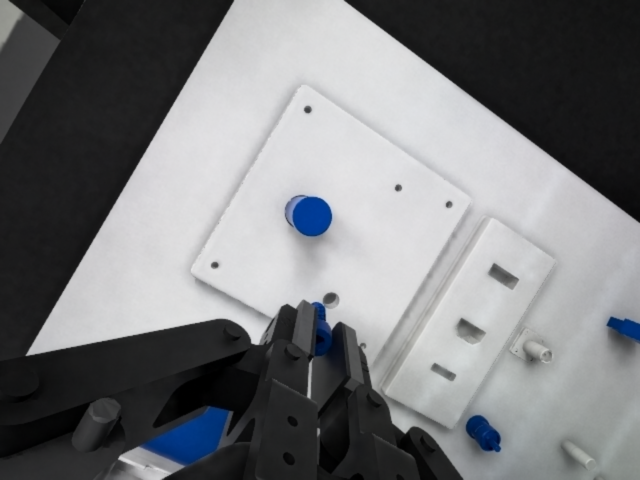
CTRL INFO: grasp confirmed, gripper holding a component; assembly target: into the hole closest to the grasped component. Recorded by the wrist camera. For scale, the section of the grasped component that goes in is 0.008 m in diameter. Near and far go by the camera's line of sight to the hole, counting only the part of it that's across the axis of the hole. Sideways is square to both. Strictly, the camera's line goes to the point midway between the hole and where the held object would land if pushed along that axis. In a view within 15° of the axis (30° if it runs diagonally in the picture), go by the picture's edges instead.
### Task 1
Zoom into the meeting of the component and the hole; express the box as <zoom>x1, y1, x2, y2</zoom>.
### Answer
<zoom>270, 270, 370, 370</zoom>
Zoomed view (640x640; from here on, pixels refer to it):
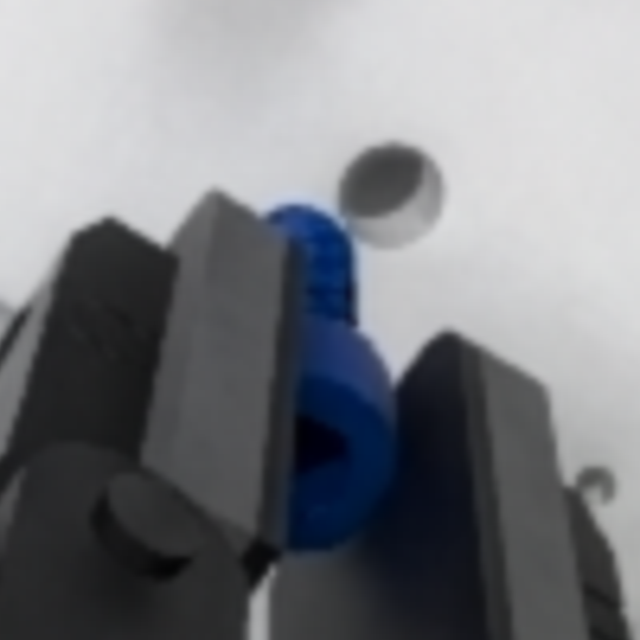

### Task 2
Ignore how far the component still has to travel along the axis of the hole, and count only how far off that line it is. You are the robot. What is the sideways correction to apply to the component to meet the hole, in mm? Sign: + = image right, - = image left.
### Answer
+8 mm

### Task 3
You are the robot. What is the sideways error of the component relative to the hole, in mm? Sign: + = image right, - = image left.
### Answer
-8 mm

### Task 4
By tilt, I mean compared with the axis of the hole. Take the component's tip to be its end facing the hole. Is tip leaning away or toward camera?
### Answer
toward

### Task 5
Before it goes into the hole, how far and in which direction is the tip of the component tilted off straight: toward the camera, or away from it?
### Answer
4° toward the camera

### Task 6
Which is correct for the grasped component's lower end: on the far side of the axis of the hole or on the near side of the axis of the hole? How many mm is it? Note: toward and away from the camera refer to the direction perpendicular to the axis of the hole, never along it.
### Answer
Near side, 8 mm

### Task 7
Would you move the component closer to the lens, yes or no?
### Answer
No
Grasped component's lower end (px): (298, 254)
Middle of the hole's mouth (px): (391, 197)
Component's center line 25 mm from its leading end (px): (294, 438)
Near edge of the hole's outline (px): (366, 152)
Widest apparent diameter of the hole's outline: 107 px
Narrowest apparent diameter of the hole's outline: 101 px
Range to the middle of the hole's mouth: 19.9 cm
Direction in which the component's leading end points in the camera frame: [0.00, -0.27, 0.96]
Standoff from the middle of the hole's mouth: 25 mm
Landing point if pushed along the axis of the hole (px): (256, 164)
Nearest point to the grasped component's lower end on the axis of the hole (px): (453, 291)
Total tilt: 13 degrees
